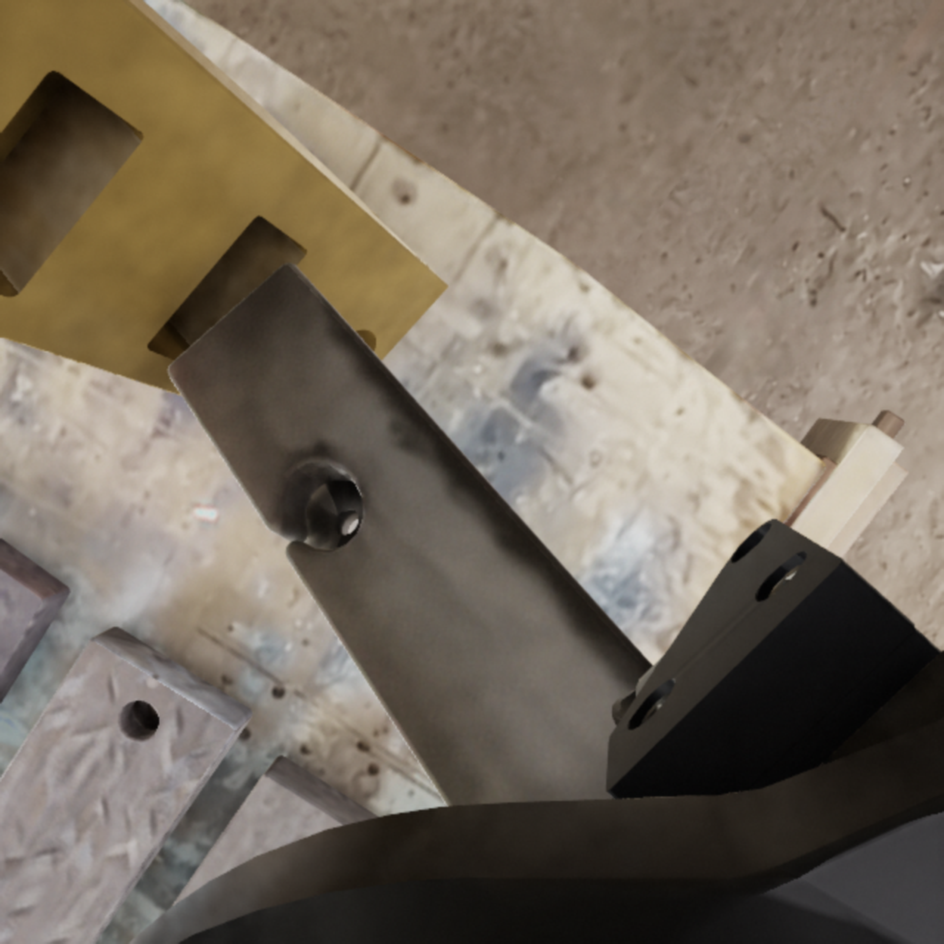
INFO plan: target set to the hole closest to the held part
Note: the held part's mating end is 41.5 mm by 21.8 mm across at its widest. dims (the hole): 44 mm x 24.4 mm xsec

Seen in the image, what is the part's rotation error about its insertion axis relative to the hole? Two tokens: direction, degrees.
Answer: clockwise 8
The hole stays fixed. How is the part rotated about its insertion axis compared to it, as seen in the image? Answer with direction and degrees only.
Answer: clockwise 8 degrees
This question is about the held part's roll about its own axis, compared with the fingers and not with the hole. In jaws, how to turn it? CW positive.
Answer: -9°
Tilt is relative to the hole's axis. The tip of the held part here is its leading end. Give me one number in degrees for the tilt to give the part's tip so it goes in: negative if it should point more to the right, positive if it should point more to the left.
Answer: +3°
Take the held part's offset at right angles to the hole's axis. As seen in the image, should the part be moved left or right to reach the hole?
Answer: Right
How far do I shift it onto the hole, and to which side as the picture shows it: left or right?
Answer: 2.9 mm to the right
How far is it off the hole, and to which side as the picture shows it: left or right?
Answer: 2.9 mm to the left
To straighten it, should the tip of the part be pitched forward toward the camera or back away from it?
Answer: The tip should be pitched forward toward the camera.
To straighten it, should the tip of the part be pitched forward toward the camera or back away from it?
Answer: The tip should be pitched forward toward the camera.
